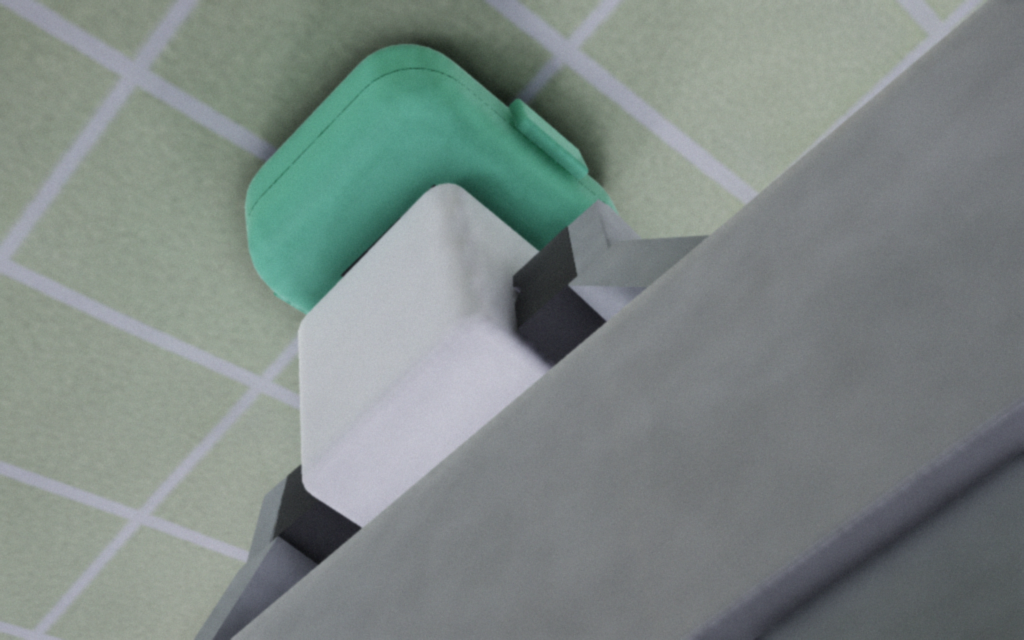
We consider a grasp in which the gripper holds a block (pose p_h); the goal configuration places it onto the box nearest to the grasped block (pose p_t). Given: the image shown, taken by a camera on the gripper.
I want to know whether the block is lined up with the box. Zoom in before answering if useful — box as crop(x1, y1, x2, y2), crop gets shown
crop(110, 0, 710, 600)
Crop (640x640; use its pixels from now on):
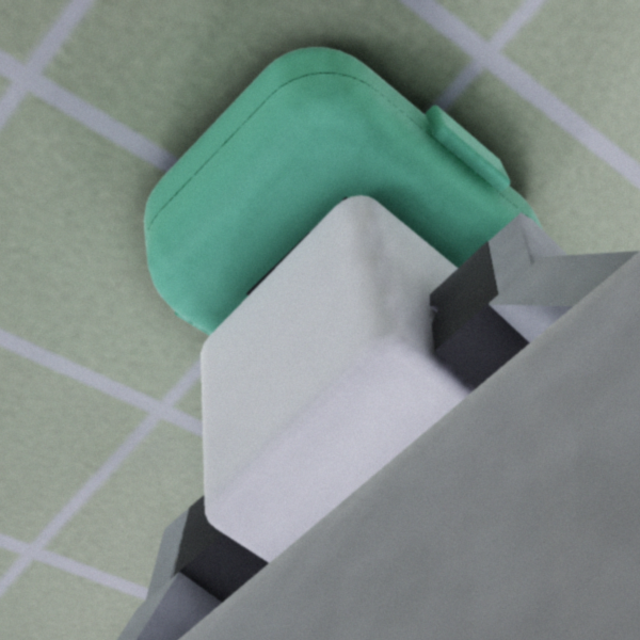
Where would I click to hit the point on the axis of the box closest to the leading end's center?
[374, 320]
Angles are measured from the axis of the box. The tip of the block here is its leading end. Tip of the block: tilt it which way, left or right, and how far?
2° to the left
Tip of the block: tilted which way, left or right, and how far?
2° to the right
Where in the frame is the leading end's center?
[361, 339]
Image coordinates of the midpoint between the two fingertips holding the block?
[381, 405]
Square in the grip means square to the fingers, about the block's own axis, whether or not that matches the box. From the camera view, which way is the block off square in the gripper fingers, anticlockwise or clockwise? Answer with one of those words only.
anticlockwise
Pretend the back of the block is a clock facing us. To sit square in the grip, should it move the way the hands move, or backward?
It should move the way the hands move, 2°.
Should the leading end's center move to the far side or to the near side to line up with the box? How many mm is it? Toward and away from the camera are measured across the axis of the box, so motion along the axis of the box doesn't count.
near side, 2.6 mm
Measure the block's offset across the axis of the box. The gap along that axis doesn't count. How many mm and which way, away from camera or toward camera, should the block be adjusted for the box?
2.6 mm toward the camera.
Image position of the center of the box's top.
[368, 296]
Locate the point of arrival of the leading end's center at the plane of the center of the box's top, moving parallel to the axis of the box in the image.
[355, 315]
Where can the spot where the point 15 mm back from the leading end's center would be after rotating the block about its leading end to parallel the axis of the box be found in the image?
[379, 413]
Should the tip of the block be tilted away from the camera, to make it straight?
No
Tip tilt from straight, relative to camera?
7° away from the camera.
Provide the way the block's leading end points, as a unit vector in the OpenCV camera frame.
[-0.13, -0.53, 0.84]
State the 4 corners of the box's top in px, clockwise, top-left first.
[332, 108], [569, 296], [396, 446], [148, 297]
